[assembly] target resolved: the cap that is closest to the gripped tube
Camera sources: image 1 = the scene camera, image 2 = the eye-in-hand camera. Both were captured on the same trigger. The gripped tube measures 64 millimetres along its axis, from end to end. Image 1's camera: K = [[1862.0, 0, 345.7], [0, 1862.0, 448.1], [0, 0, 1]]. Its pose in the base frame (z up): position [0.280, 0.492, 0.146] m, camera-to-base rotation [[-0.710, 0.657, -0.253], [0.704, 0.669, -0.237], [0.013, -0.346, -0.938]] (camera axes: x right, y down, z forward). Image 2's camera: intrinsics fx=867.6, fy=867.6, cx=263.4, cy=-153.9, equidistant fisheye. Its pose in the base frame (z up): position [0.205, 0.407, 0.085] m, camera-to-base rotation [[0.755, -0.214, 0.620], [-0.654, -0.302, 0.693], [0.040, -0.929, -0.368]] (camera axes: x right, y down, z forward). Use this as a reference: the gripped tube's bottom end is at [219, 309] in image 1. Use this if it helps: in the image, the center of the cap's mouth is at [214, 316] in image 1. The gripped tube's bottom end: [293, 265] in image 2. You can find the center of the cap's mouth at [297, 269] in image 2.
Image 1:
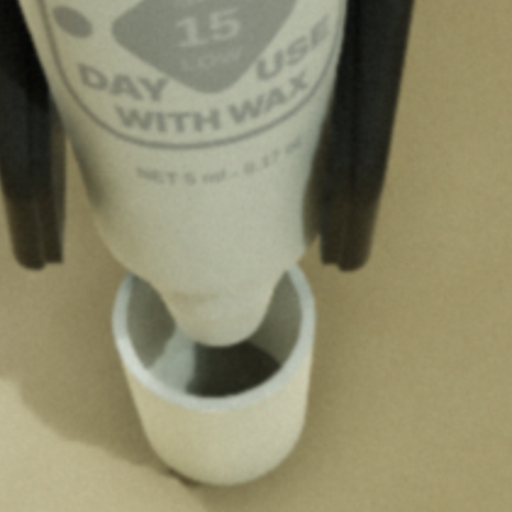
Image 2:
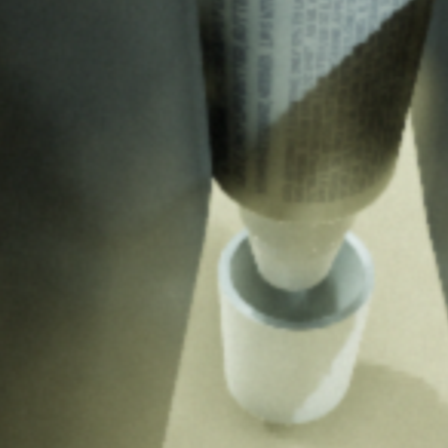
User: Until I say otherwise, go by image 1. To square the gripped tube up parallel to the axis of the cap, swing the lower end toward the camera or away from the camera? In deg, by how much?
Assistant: 4 degrees away
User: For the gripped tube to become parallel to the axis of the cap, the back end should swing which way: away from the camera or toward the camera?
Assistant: toward
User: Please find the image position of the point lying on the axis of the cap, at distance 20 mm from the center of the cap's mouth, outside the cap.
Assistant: [197, 188]
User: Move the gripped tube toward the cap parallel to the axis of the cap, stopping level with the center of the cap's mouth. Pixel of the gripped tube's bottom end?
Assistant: [220, 314]
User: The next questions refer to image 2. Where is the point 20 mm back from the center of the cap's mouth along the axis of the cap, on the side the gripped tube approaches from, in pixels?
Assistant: [312, 112]
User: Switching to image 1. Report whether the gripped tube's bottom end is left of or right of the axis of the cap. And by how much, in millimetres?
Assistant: 0.5 mm right
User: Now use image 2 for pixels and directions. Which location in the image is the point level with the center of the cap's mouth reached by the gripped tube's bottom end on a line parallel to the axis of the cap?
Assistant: [292, 271]
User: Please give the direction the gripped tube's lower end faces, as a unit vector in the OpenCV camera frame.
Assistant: [-0.03, 0.90, 0.44]
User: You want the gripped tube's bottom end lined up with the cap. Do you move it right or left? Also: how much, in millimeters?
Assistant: 0.4 mm right
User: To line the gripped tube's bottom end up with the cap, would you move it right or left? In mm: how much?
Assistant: 0.4 mm right
